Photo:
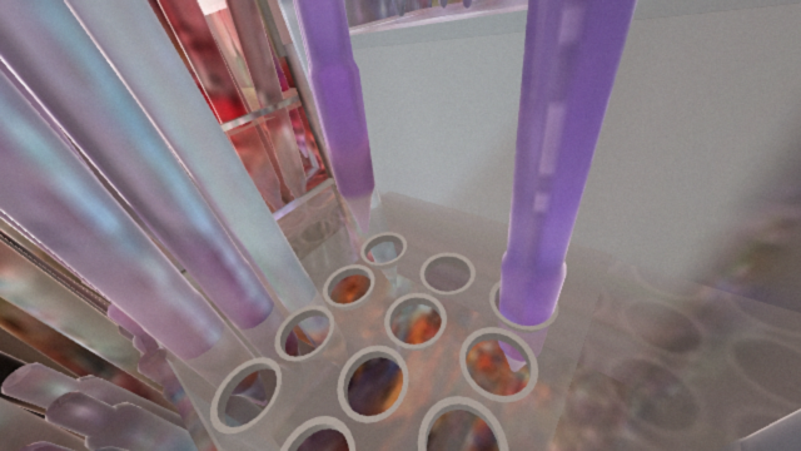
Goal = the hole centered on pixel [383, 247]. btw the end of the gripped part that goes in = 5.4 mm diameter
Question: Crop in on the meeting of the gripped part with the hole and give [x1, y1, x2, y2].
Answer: [300, 100, 480, 280]
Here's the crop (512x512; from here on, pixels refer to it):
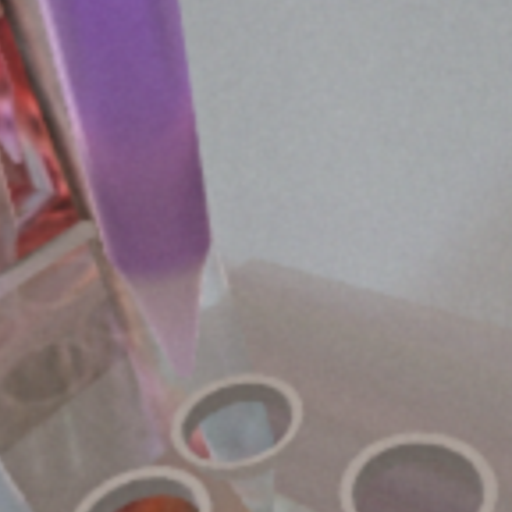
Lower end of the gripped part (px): (186, 379)
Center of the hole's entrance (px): (236, 418)
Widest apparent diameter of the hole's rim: 114 px
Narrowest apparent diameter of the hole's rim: 75 px
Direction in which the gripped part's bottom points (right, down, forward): [0.10, 0.83, 0.55]
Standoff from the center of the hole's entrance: 1 mm
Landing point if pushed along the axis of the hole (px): (188, 385)
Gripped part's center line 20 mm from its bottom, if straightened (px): (134, 217)
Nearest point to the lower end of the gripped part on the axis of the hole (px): (234, 412)
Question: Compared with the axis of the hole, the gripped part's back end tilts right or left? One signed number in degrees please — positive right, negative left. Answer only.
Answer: +5
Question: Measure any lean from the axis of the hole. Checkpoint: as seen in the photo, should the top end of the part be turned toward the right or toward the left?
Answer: left
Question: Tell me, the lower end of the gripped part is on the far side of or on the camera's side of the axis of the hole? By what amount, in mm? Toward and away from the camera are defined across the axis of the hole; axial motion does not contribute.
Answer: 8 mm to the far side
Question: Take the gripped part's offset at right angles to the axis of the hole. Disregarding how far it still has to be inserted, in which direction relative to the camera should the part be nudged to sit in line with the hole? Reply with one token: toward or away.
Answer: toward
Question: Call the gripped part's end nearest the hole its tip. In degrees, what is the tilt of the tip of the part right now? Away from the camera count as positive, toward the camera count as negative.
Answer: -4°
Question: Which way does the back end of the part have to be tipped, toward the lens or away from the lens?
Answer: Toward the lens
